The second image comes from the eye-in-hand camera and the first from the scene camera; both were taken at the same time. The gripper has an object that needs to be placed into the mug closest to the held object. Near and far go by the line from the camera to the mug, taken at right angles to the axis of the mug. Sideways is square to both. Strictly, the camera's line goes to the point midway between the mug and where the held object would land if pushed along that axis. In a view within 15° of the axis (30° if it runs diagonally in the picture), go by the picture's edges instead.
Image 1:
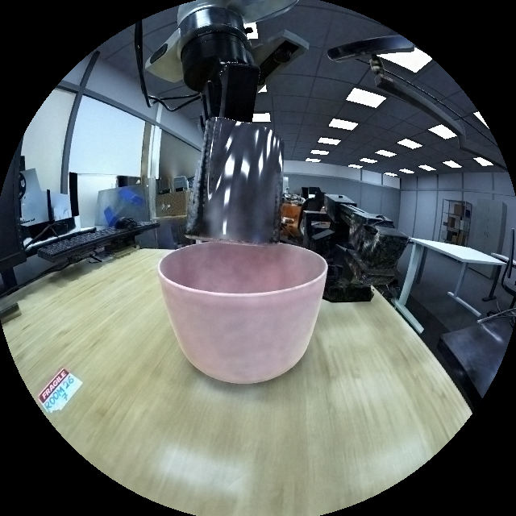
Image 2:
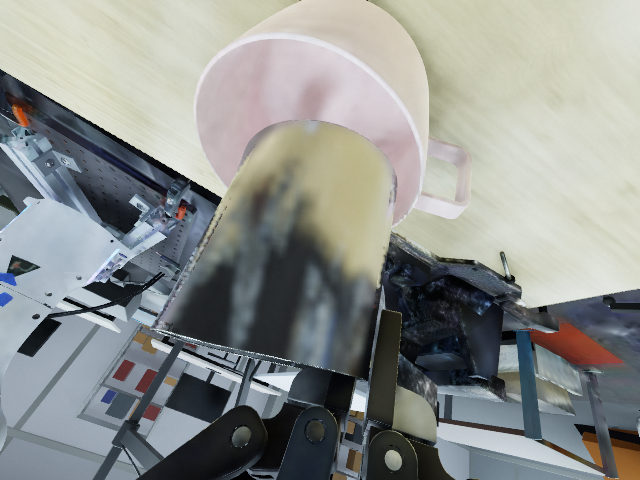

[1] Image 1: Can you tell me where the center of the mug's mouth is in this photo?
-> (242, 256)

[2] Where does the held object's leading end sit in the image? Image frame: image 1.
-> (231, 240)

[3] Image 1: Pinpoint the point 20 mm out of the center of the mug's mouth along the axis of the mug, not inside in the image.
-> (242, 230)

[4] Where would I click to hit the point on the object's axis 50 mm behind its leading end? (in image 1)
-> (239, 179)

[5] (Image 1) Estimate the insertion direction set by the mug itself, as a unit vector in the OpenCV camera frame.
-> [-0.02, 0.96, 0.29]

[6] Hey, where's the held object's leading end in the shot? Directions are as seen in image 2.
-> (319, 180)

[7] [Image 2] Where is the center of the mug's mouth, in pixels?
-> (301, 170)

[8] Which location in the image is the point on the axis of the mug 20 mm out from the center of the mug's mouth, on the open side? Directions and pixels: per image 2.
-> (288, 196)

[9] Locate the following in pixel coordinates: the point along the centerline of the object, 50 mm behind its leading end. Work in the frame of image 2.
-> (296, 274)

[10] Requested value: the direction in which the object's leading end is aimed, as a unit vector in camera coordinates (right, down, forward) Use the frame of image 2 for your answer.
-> [0.19, -0.88, 0.44]

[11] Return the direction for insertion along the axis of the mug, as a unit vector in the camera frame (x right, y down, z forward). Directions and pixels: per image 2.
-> [0.31, -0.78, 0.55]

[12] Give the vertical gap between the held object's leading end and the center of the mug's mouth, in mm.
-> 9.7 mm

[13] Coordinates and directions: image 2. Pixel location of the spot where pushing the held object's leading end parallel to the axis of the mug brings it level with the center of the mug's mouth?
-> (325, 168)

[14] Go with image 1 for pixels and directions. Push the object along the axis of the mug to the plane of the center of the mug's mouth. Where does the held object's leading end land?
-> (231, 252)

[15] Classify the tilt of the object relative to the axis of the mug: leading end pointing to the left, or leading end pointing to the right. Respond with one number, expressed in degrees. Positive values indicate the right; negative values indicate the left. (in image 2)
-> -9

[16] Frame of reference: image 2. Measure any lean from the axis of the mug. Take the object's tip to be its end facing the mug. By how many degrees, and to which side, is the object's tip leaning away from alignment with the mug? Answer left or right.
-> 9 degrees, left

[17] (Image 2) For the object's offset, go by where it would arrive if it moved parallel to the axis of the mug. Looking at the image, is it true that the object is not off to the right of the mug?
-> No

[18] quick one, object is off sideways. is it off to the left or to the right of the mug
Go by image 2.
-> to the right

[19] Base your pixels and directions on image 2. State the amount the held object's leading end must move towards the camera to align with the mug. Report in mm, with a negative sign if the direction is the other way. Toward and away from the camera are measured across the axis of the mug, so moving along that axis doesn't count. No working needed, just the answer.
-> -9.4

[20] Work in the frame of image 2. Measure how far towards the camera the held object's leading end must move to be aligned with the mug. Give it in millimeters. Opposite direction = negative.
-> -9.4

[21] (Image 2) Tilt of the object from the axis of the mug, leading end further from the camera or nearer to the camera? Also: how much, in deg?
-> Nearer, 5 deg

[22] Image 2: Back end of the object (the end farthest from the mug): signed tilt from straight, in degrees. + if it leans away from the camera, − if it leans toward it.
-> 5°

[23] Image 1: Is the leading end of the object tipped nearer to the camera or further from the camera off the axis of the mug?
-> Nearer

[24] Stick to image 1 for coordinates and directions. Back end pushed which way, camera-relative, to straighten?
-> Toward the camera.

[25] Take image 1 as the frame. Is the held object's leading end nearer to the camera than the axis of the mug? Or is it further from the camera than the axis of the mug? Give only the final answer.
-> Further
